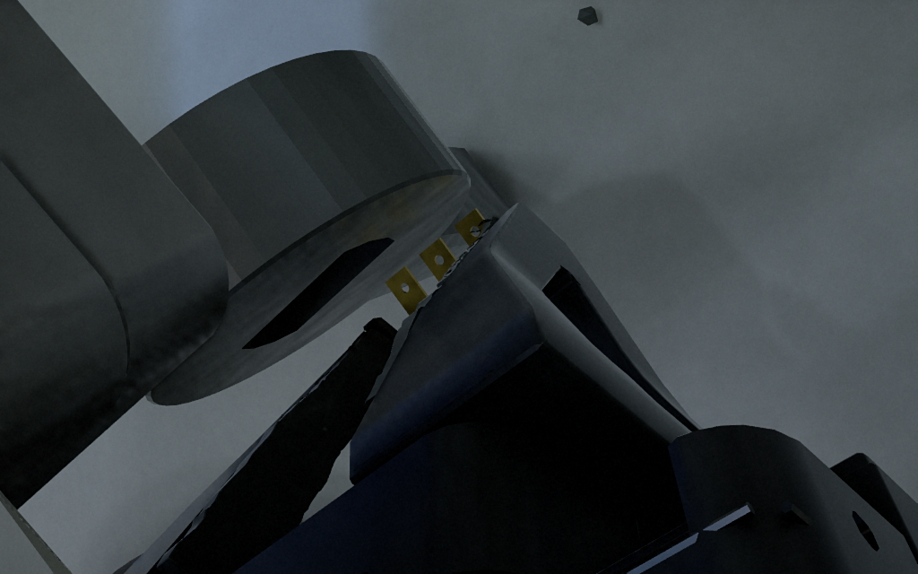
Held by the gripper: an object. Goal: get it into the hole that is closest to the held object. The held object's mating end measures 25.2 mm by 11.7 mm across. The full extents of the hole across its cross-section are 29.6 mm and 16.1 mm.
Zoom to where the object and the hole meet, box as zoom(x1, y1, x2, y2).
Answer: zoom(130, 0, 690, 560)
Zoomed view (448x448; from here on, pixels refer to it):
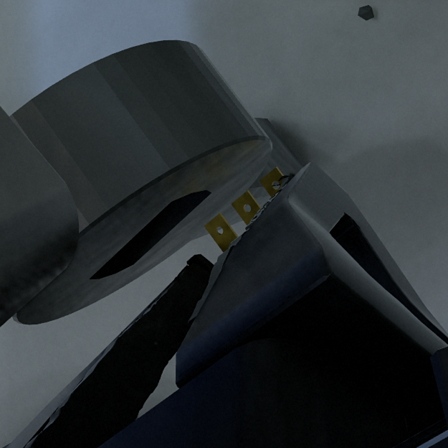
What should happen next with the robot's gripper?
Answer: Tilt the object's back end 4.6° towards the camera, pivoting on its leading end. Roll it 2.3° counterclockwise, as seen from its back end. Move the object 19.4 mm left and 2.1 mm towards the camera. Then slide it straight in.
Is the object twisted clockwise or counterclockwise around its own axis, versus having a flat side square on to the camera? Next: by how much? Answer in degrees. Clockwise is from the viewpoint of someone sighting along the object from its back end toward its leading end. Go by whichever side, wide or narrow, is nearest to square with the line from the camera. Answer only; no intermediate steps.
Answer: 22.5° counterclockwise
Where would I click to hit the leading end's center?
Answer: (239, 197)
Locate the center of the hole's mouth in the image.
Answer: (150, 235)
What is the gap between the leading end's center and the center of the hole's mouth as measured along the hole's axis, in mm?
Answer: 3.9
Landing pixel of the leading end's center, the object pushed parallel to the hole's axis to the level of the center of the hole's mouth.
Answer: (228, 182)
